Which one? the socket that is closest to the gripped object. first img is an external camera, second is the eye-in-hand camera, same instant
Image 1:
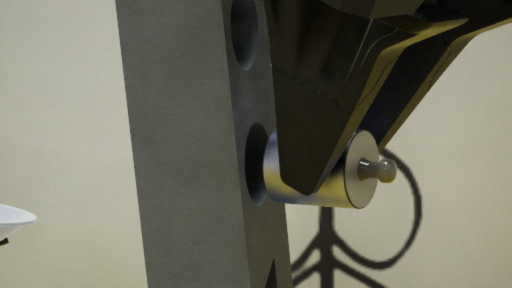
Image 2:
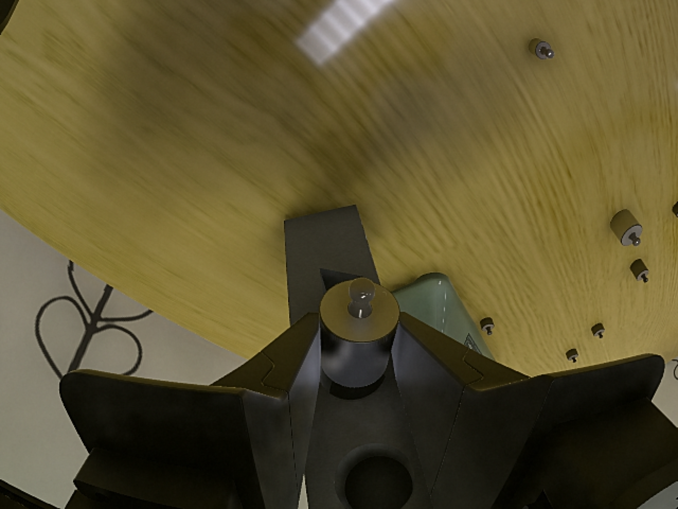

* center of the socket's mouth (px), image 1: (258, 163)
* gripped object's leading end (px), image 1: (281, 164)
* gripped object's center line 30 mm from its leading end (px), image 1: (372, 170)
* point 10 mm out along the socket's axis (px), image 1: (290, 163)
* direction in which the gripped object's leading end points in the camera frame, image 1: [-0.87, -0.05, 0.49]
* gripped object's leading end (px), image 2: (353, 357)
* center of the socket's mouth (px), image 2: (352, 367)
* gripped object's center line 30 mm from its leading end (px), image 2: (360, 301)
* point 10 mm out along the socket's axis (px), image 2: (348, 355)
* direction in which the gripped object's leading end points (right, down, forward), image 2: [-0.03, 0.74, 0.67]
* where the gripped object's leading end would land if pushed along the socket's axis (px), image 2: (356, 367)
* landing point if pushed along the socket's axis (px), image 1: (256, 164)
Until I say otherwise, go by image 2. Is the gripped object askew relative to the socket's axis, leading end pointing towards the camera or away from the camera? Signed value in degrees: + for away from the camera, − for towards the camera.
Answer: -1
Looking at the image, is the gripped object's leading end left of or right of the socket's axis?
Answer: right
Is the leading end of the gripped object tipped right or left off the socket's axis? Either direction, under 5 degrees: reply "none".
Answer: left
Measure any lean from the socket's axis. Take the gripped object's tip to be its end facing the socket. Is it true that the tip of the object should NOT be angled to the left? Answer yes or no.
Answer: yes
